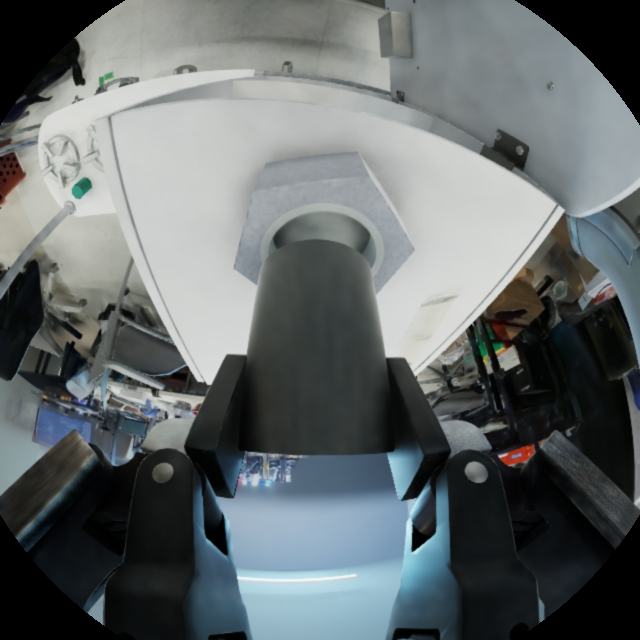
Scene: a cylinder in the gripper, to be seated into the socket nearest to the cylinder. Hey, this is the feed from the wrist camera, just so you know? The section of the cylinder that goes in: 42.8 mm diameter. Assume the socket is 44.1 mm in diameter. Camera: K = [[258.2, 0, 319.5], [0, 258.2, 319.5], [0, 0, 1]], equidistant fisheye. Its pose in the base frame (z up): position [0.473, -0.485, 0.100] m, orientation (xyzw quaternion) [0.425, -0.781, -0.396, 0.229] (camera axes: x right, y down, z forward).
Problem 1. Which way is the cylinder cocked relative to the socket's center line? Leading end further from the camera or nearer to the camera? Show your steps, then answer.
If it were straight, the cylinder would be seen about 45° from end-on
It's seen about 51° from end-on
Its back end leans 51 - 45 = 6° further from the camera, so its leading end points nearer to the camera
So: nearer
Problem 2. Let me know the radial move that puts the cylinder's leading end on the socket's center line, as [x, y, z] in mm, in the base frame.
[-0.8, -2.9, 0.0]
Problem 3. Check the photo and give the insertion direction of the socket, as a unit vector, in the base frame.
[0.00, 0.00, -1.00]
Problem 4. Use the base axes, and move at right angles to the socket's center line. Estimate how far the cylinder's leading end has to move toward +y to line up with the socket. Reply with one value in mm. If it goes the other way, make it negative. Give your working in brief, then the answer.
Move to the right ≈ 2.8 mm, along [-0.52, -0.85, 0.00]
Move further from the camera ≈ -0.8 mm, along [-0.85, 0.52, 0.00]
y: 2.8 × -0.85 + -0.8 × 0.52 = -2.8 mm
So: -2.8
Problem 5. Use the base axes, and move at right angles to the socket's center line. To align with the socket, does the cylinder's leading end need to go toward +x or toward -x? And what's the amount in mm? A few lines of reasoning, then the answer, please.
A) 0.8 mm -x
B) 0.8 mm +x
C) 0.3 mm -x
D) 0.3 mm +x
Move to the right ≈ 2.8 mm, along [-0.52, -0.85, 0.00]
Move further from the camera ≈ -0.8 mm, along [-0.85, 0.52, 0.00]
x: 2.8 × -0.52 + -0.8 × -0.85 = -0.8 mm
So: A
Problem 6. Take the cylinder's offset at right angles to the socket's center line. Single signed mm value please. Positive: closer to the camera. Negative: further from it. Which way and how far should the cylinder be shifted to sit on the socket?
0.8
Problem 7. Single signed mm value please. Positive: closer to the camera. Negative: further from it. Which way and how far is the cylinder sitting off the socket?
-0.8
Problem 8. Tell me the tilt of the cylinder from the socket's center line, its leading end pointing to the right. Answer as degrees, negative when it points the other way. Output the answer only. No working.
1
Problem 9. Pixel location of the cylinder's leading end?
x=315, y=279
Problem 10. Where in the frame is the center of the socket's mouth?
x=322, y=257
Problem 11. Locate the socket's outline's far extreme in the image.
x=322, y=293
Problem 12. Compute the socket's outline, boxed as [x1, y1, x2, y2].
[268, 211, 376, 293]
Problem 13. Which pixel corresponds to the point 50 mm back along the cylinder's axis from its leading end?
x=316, y=414
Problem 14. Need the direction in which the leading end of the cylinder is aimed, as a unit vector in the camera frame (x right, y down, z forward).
[-0.01, -0.87, 0.50]
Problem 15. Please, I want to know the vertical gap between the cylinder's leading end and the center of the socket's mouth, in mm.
11.3 mm
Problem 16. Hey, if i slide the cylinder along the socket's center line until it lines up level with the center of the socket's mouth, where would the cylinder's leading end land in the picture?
x=315, y=259
